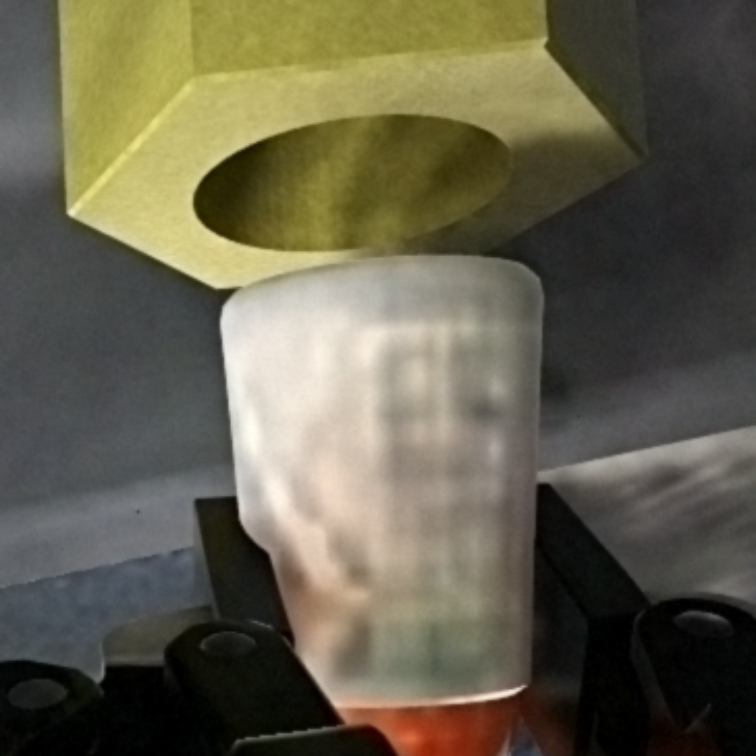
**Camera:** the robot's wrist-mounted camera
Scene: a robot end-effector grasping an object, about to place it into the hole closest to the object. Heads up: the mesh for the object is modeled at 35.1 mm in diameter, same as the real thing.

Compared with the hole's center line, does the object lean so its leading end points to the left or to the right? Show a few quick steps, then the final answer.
Leading end at (376, 283)
50 mm back along its center line: (391, 726)
If it were straight, that would be at (404, 729)
The difference has a component of 13.0 px to the left
At about 9.23 px/mm, that's 13.0 / 9.23 = 1.4 mm
Its back end leans asin(1.4 / 50) = 2° that way, so its leading end points to the right
Answer: Right
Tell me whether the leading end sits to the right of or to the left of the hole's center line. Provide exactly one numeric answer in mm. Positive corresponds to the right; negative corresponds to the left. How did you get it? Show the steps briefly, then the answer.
Leading end at (376, 283), hole at (349, 191)
Gap along the axis ≈ 13.7 mm
Pushed straight in, it lands at (369, 166)
Its miss has a component of 21.6 px to the right
Scale that way ≈ 8.92 px/mm
Offset = 21.6 / 8.92 = 2.4 mm
Answer: 2.4
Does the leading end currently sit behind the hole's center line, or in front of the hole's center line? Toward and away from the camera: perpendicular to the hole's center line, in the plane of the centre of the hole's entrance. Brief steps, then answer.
Leading end at (376, 283), hole at (349, 191)
Gap along the axis ≈ 13.7 mm
Pushed straight in, it lands at (369, 166)
Its miss has a component of 21.6 px toward the viewer
Scale that way ≈ 3.66 px/mm
Offset = 21.6 / 3.66 = 5.9 mm
Answer: In front
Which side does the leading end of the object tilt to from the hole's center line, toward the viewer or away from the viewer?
Toward
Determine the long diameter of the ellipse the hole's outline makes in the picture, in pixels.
323
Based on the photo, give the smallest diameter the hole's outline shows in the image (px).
130
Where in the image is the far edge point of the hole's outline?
(354, 249)
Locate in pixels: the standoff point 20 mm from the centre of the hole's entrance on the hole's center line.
(359, 356)
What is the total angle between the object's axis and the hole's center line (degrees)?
10
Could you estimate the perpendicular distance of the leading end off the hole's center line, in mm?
6.4
